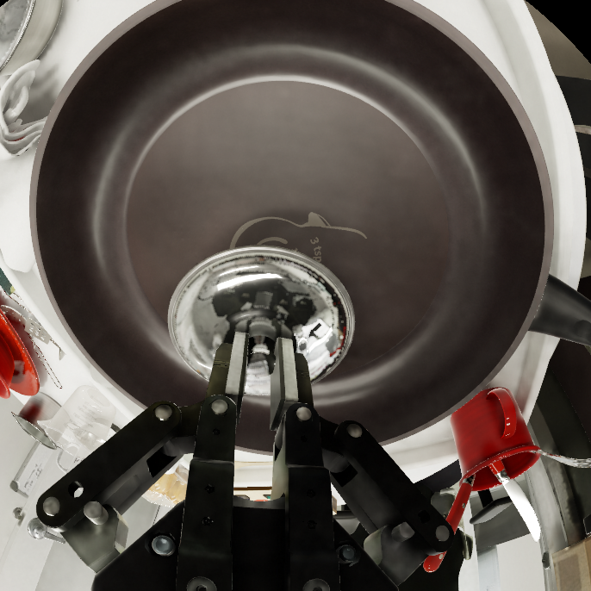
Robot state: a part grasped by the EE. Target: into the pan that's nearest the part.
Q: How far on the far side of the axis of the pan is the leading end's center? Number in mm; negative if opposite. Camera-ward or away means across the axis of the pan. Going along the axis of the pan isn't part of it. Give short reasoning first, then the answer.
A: Leading end at (260, 333), pan at (269, 303)
Gap along the axis ≈ 6.8 mm
Pushed straight in, it lands at (262, 325)
Its miss has a component of 22.2 px farther from the camera
Scale that way ≈ 1.59 px/mm
Offset = 22.2 / 1.59 = 14.0 mm
Final answer: 14.0
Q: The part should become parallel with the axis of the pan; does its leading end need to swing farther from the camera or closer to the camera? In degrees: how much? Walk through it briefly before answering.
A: Leading end at (260, 333)
20 mm back along its center line: (259, 361)
If it were straight, that would be at (253, 360)
The difference has a component of 1.0 px closer to the camera
At about 1.54 px/mm, that's 1.0 / 1.54 = 0.6 mm
Its tail end leans asin(0.6 / 20) = 2° that way, so its leading end points farther from the camera
Final answer: 2° closer
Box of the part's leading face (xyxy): [168, 243, 354, 393]
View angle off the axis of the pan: 34°
